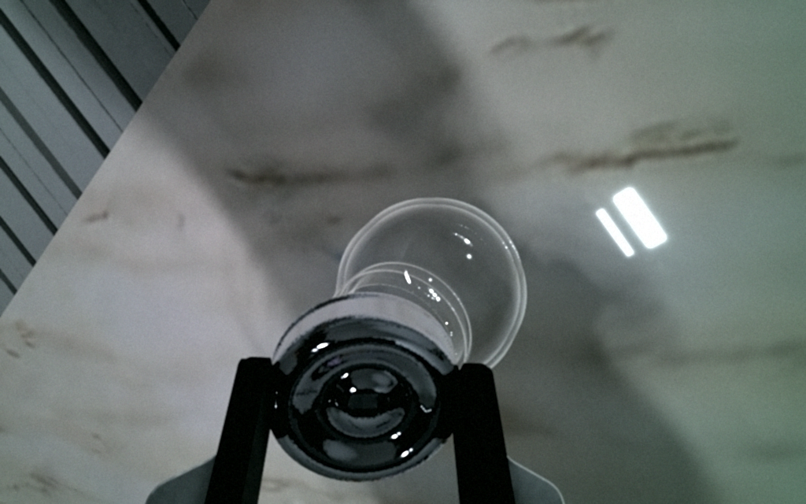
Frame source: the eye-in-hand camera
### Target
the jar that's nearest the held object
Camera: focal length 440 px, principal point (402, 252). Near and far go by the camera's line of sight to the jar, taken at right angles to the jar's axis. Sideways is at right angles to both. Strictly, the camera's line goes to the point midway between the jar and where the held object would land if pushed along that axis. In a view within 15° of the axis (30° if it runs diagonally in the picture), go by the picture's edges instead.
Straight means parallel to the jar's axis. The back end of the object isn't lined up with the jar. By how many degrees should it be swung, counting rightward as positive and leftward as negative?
-21.8°
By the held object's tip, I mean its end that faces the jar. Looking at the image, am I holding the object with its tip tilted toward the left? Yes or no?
Yes
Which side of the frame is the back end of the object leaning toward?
Right
